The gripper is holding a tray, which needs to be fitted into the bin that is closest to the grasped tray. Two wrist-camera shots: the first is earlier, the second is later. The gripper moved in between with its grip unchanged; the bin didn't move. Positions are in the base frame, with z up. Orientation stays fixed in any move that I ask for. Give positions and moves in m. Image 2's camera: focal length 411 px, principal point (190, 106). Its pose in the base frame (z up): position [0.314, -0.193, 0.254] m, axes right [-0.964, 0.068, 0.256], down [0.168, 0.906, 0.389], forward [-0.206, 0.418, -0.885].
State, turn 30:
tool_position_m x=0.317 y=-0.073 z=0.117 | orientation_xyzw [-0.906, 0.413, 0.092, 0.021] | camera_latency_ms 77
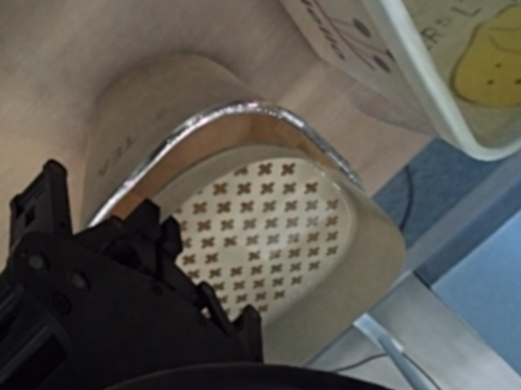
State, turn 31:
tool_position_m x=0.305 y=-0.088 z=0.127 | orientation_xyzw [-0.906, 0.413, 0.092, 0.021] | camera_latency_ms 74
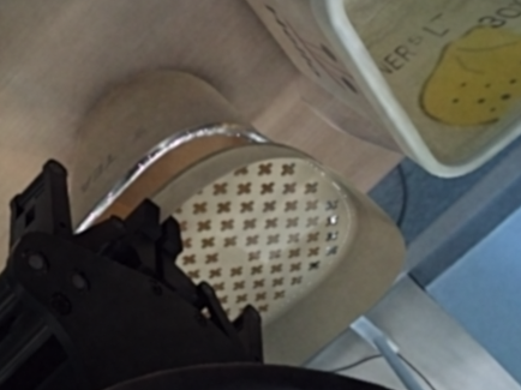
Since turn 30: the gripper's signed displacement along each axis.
x=-0.012 y=-0.015 z=0.010
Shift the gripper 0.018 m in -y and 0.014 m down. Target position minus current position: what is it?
x=0.000 y=-0.018 z=-0.014
